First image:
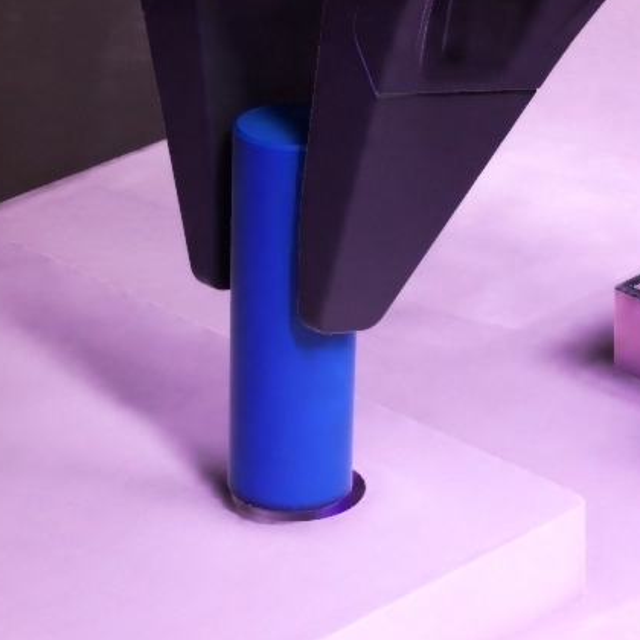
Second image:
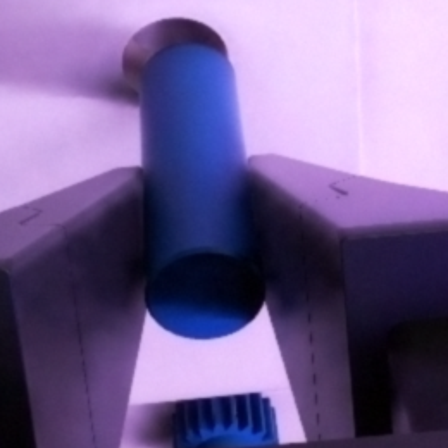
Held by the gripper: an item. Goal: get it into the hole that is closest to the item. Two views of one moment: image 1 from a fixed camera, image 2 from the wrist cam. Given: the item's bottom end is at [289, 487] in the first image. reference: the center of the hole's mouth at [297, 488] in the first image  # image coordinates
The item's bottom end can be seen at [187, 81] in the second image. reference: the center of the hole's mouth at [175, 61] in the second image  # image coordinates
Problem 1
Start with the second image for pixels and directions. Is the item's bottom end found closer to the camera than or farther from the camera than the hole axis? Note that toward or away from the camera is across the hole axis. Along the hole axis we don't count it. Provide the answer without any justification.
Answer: farther
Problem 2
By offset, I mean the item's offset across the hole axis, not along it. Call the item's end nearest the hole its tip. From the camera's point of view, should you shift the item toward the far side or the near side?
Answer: The near side
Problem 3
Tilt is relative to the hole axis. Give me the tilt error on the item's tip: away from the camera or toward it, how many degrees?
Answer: Away from the camera, 3.9°
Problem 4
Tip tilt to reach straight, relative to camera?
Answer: 3.9° toward the camera.
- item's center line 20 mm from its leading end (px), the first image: [293, 344]
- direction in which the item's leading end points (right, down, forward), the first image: [-0.03, 0.91, 0.40]
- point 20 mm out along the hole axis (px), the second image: [180, 142]
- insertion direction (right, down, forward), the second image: [-0.04, -0.50, 0.86]
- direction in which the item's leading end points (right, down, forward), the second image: [-0.04, -0.45, 0.89]
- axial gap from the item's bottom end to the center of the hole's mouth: 2 mm
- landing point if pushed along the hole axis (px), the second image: [187, 74]
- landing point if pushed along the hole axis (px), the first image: [290, 500]
